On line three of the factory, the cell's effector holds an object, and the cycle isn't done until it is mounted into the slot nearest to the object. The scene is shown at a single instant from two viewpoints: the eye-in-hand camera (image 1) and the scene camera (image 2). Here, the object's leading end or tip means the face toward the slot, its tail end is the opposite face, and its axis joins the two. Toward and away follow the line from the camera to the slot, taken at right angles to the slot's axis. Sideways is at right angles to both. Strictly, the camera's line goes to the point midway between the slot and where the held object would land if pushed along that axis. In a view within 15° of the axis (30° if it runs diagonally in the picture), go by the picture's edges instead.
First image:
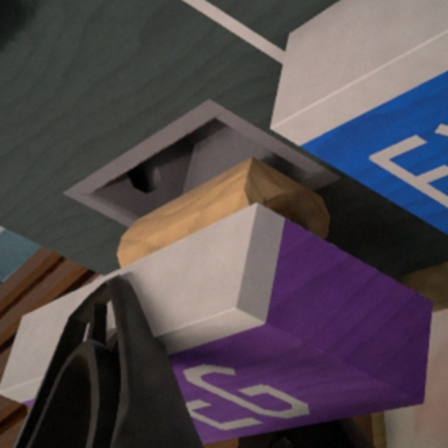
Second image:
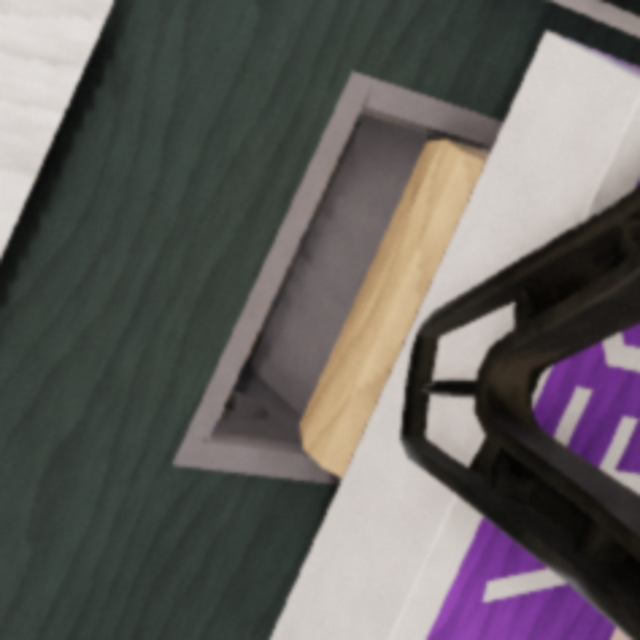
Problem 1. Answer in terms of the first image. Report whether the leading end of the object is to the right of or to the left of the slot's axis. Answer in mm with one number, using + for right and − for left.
6.7

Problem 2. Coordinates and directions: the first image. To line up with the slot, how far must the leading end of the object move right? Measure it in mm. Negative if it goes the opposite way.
-6.7

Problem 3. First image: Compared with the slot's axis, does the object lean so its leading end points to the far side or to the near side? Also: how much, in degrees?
1° to the far side

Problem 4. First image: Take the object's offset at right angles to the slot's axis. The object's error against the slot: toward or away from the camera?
Away

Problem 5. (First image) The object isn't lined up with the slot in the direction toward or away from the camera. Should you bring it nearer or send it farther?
Nearer
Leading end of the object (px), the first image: (222,209)
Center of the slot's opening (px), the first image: (190,185)
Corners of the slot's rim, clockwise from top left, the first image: (88,195), (213,119), (308,174), (172,238)
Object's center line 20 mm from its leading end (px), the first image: (200,308)
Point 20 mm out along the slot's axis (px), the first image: (166,285)
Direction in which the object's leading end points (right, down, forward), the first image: [0.22, -0.83, 0.51]
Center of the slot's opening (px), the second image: (351,290)
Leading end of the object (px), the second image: (408,293)
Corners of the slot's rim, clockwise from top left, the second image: (362,111), (485,149), (341,454), (212,437)
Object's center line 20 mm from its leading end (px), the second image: (509,370)
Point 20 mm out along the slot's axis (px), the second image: (450,370)
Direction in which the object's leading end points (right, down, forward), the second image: [-0.60, -0.35, 0.72]
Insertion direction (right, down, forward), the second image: [-0.60, -0.36, 0.71]
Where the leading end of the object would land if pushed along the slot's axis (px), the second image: (398,286)
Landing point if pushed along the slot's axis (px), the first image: (225,198)
